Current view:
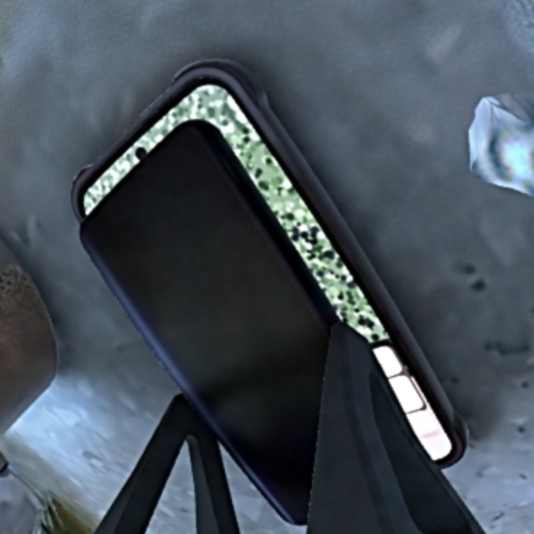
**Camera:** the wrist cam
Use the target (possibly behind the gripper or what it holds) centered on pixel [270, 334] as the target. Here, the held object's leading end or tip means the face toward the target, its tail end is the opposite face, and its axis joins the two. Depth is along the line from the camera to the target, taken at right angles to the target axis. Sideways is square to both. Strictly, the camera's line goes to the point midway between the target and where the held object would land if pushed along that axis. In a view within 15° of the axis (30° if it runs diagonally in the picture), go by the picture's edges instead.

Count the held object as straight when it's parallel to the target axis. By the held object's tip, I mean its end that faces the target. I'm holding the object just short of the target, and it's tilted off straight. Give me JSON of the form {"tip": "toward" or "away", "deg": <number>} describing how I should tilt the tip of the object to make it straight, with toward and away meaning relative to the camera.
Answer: {"tip": "toward", "deg": 4}
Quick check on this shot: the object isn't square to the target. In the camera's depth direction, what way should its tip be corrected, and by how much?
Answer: Toward the camera, 4°
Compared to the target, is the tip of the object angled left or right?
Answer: Right.
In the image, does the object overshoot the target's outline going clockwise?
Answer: No.
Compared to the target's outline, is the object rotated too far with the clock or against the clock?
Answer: against
